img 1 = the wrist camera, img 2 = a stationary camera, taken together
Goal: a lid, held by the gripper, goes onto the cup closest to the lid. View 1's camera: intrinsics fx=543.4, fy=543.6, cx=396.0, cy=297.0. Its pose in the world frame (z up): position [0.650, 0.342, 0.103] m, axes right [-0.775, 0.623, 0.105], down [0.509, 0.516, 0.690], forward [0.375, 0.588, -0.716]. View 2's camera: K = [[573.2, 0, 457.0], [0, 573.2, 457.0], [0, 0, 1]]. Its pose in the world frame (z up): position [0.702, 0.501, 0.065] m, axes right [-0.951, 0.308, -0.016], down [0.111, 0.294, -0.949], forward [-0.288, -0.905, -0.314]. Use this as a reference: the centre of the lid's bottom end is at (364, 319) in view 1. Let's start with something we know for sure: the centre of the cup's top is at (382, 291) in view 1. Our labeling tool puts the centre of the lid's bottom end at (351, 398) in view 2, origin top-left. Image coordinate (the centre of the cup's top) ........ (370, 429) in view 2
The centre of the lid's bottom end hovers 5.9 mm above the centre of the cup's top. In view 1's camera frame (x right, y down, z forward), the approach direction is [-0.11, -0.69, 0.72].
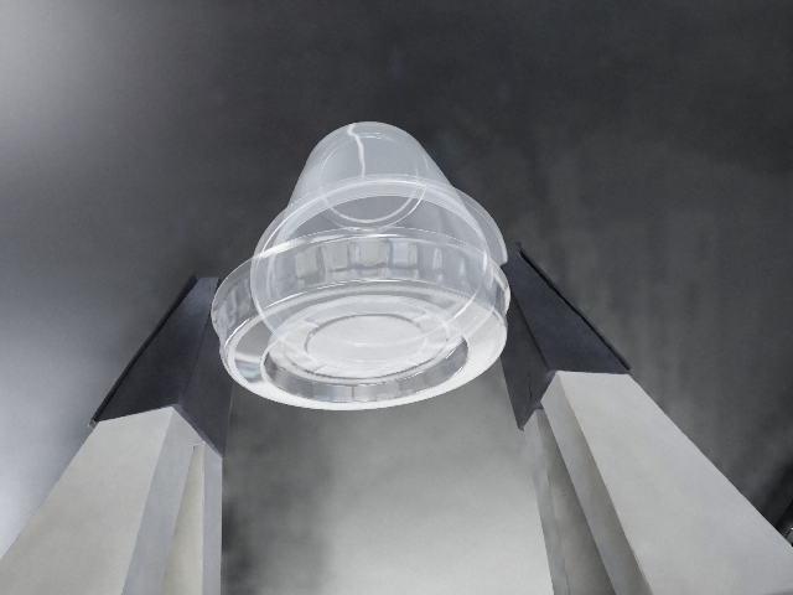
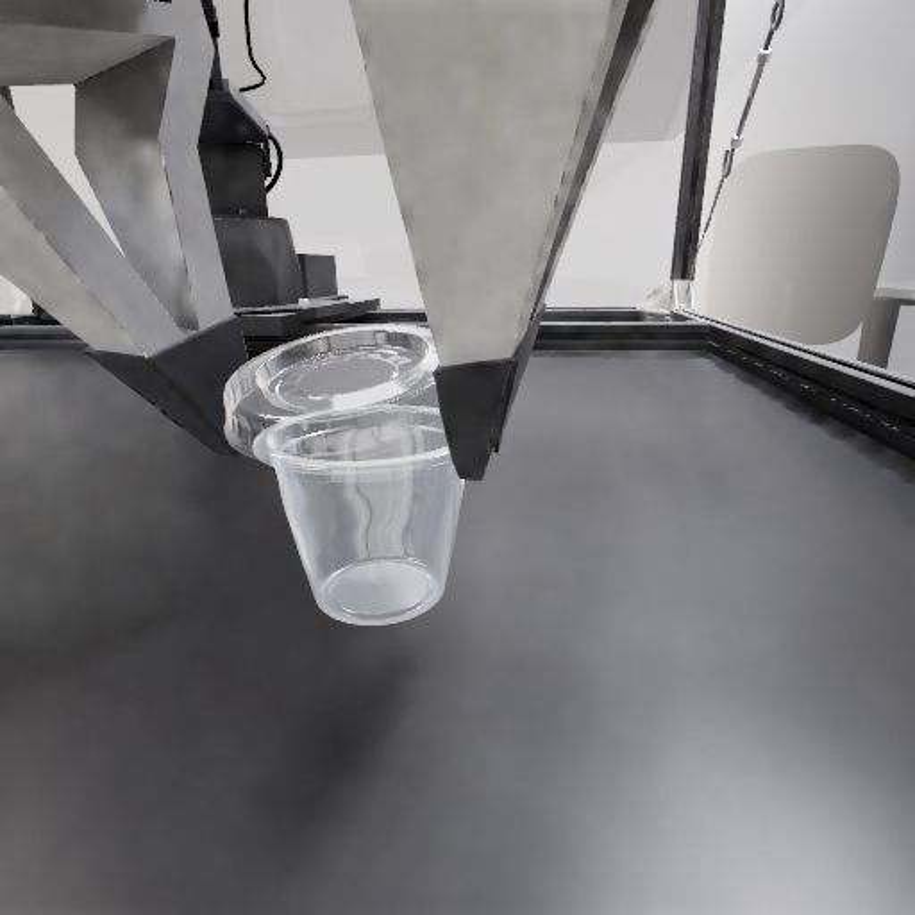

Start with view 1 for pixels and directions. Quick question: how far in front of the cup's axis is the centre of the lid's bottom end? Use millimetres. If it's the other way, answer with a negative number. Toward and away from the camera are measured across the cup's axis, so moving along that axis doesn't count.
-0.3

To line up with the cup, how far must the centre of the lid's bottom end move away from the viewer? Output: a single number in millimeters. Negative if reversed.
-0.3

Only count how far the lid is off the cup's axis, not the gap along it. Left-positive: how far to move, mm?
-3.4 mm

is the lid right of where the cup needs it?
no

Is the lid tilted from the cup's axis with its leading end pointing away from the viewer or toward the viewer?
toward
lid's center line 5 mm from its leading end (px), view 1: (366, 347)
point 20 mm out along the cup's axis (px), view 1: (394, 386)
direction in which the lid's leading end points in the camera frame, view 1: [-0.10, -0.84, 0.53]
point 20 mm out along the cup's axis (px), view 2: (363, 323)
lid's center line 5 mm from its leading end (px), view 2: (346, 374)
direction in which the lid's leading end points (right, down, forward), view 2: [0.11, 0.85, 0.52]
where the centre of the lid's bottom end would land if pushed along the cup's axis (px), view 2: (353, 428)
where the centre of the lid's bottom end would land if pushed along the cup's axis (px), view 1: (362, 294)
